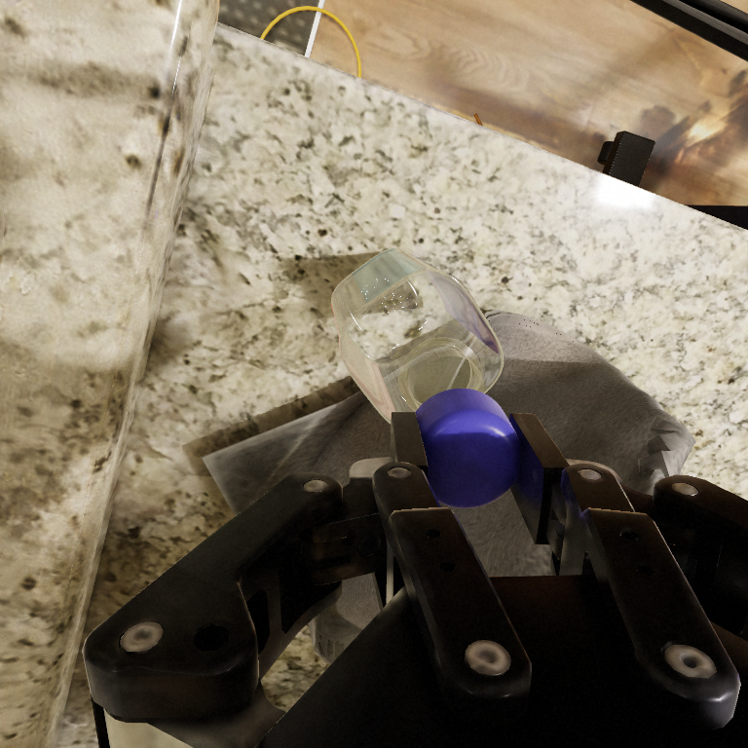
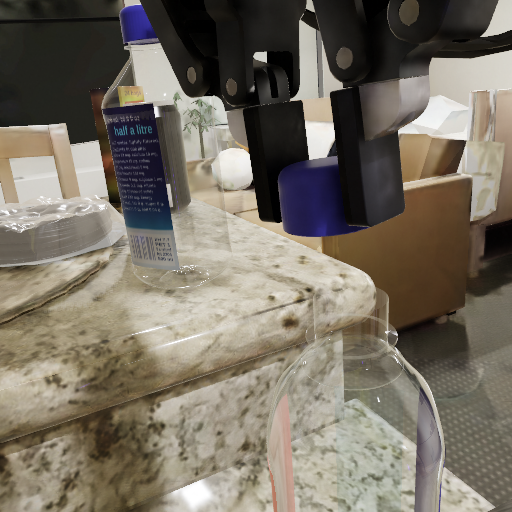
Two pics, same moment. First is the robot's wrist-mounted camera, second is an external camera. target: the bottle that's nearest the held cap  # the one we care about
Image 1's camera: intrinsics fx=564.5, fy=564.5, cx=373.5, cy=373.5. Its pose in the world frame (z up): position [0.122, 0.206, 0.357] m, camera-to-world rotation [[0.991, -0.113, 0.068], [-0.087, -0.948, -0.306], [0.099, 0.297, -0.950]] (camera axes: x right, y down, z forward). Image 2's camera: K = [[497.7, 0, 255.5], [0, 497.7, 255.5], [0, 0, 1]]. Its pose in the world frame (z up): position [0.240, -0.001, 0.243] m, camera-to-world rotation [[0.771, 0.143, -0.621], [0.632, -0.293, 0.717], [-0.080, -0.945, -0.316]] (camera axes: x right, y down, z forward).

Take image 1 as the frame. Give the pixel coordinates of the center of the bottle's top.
[449, 391]

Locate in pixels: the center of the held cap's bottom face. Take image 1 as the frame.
[457, 435]

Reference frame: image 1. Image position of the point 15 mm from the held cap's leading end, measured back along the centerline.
[467, 457]

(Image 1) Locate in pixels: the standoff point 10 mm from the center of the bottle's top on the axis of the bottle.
[456, 400]

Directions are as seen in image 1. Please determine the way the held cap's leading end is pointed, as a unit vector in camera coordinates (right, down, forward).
[-0.03, -0.32, 0.95]

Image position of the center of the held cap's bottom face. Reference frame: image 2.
[331, 223]

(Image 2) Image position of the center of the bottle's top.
[350, 297]

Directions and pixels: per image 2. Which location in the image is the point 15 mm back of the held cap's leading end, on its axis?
[326, 177]

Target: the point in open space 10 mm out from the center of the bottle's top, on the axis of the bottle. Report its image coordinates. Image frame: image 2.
[349, 269]

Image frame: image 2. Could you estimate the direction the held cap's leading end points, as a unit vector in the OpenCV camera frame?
[0.14, 0.95, 0.29]

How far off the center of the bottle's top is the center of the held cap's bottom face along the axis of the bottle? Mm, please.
26.9 mm

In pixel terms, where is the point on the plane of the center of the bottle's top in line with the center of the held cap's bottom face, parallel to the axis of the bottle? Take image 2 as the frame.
[333, 299]

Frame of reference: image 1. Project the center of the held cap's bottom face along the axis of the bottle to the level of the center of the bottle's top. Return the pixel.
[439, 404]

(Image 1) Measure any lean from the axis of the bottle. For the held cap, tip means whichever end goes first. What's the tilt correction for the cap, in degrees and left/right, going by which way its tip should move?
3.8° left

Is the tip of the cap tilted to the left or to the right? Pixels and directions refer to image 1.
The tip is tilted to the right.

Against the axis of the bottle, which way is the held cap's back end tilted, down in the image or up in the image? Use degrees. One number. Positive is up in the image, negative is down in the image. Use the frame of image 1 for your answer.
-1.3

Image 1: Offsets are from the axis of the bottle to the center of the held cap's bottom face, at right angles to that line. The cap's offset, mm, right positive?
-3.3 mm

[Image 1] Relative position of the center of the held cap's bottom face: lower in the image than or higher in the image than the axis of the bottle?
Lower

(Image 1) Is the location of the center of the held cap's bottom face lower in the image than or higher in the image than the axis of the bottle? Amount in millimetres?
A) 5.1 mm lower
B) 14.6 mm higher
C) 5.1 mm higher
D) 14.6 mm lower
A
